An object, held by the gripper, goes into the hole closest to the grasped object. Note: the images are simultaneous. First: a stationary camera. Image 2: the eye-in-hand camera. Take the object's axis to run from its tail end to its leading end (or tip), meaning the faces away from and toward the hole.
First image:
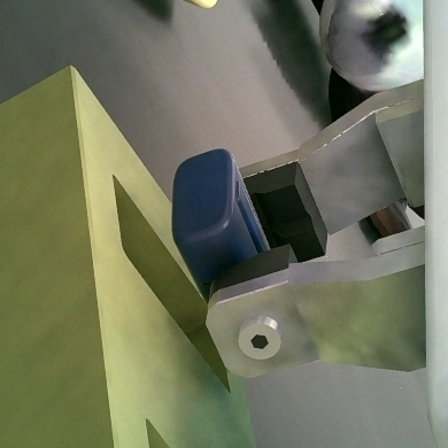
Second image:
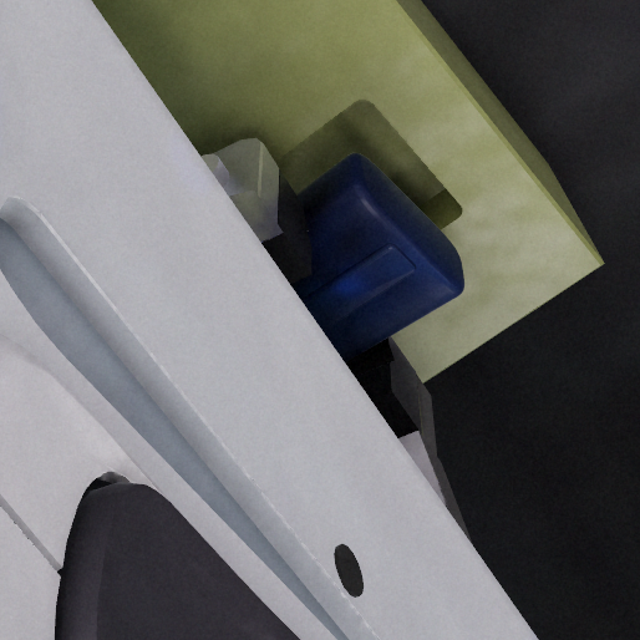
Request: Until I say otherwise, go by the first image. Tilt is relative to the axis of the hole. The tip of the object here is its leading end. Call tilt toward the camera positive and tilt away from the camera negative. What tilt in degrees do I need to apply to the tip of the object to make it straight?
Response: +2.7°

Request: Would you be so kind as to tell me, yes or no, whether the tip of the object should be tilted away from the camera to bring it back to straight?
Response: No

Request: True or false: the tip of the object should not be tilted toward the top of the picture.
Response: True

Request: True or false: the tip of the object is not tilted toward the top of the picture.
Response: False
